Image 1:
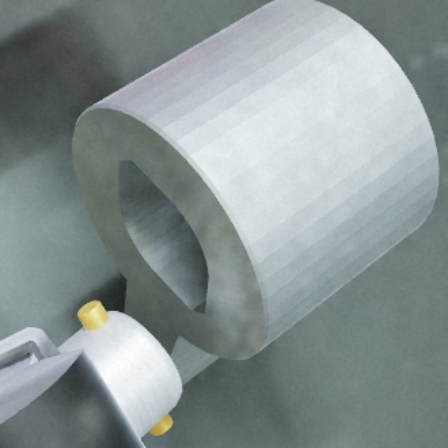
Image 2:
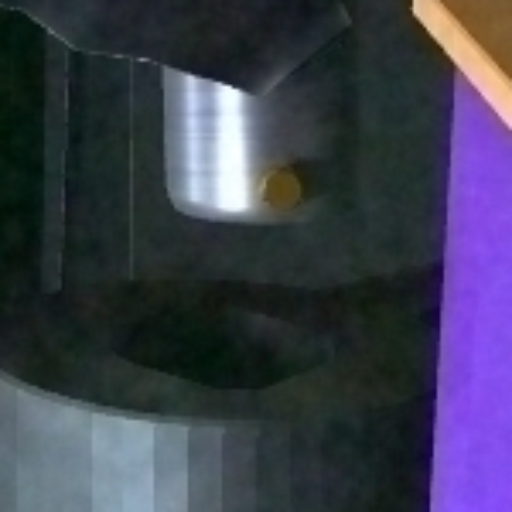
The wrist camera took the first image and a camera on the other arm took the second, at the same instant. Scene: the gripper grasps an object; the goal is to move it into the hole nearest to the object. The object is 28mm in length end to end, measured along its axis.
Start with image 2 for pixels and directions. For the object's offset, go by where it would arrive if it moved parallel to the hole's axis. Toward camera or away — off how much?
17.9 mm away from the camera.

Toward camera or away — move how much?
17.9 mm toward the camera.

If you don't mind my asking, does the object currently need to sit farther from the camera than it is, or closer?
closer

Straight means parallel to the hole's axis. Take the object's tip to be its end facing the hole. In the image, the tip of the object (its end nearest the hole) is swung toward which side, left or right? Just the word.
right

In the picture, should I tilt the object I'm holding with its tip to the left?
Yes

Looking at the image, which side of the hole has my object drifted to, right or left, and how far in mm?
Right, 3.9 mm

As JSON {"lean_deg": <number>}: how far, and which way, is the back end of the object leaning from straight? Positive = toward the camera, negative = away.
{"lean_deg": -3.9}

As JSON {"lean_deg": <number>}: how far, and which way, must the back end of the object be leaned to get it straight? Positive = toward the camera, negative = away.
{"lean_deg": 3.9}
